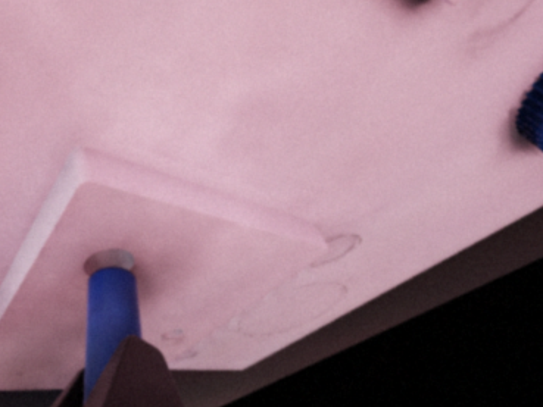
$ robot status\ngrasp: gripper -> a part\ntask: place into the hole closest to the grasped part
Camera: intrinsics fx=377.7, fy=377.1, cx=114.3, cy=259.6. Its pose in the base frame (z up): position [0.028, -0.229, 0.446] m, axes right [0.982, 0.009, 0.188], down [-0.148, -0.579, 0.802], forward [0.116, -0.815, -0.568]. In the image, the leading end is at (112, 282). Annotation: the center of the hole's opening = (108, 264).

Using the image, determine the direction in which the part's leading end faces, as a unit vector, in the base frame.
[0.16, -0.17, -0.97]
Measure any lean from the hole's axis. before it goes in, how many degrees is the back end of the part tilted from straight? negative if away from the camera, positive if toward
+11.1°
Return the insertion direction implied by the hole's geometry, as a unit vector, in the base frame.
[0.00, 0.00, -1.00]
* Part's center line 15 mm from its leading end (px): (113, 321)
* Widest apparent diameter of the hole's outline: 51 px
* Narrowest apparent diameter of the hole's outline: 29 px
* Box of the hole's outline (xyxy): [83, 249, 134, 279]
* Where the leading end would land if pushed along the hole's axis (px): (108, 264)
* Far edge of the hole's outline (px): (111, 278)
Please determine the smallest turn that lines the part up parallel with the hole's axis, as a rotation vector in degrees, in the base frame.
[10, 9, 0]
